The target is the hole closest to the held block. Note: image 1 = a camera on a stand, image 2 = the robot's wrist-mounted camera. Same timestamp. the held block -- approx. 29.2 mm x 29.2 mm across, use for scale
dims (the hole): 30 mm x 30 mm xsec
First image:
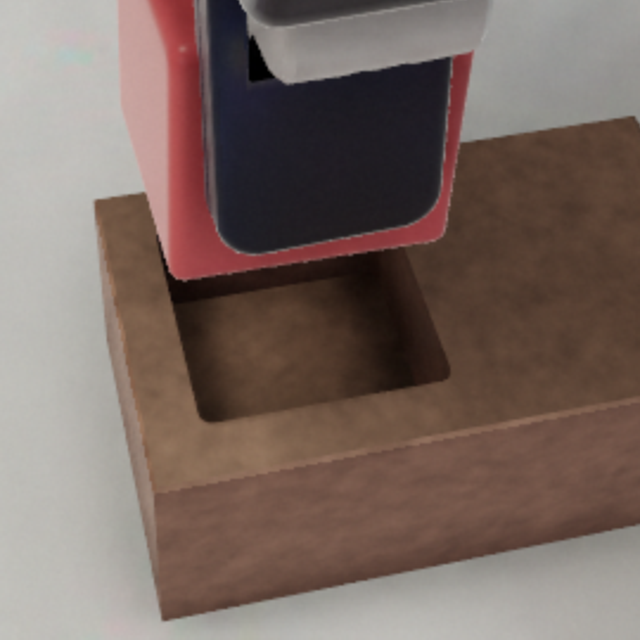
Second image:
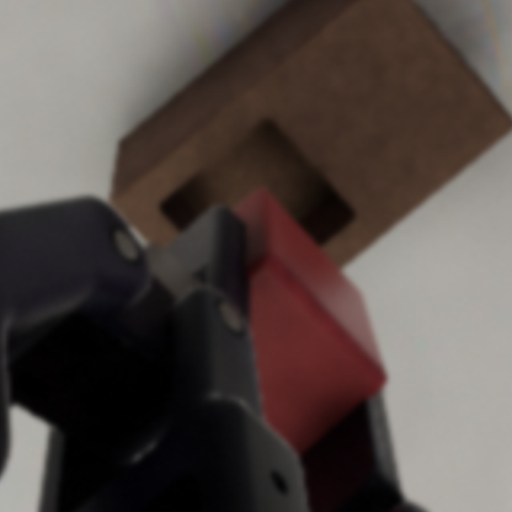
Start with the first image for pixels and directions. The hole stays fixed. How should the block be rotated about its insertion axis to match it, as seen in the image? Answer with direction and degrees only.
clockwise 2 degrees
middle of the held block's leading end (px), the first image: (275, 173)
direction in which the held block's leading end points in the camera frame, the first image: [-0.04, 0.75, 0.66]
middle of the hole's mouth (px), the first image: (298, 301)
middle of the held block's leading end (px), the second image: (254, 290)
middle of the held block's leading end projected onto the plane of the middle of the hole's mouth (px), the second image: (247, 225)
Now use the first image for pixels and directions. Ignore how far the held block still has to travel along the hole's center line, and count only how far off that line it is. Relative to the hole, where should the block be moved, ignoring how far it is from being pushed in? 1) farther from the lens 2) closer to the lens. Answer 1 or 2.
1
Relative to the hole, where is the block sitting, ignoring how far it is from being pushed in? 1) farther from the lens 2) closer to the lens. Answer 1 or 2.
2
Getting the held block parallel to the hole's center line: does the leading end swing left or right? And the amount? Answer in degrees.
1 deg right
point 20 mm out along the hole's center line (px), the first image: (304, 188)
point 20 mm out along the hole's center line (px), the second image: (265, 263)
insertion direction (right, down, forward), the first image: [-0.02, 0.69, 0.72]
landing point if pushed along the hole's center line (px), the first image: (270, 311)
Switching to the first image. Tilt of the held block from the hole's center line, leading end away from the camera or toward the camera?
toward
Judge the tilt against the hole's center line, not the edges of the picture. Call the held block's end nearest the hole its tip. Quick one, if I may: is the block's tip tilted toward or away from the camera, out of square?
Toward
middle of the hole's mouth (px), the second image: (258, 211)
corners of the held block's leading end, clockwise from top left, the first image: (118, 107), (363, 75), (447, 245), (171, 288)
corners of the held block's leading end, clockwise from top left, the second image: (142, 287), (261, 181), (365, 294), (248, 398)
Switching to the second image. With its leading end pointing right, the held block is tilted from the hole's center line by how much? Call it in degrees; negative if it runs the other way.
+1
